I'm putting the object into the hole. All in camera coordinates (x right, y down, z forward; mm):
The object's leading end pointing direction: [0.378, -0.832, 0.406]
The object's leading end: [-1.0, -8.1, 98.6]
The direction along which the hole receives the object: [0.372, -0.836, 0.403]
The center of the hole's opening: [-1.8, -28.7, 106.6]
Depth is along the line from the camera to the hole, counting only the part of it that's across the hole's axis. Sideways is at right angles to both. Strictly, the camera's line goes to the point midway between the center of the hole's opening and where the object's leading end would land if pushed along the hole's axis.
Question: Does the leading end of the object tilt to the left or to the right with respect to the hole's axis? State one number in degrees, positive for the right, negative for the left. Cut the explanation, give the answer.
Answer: +0.4
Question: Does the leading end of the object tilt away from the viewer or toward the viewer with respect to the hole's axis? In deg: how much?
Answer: away, 0.1 deg
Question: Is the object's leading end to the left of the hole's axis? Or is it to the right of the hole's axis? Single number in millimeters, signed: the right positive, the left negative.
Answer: +9.1
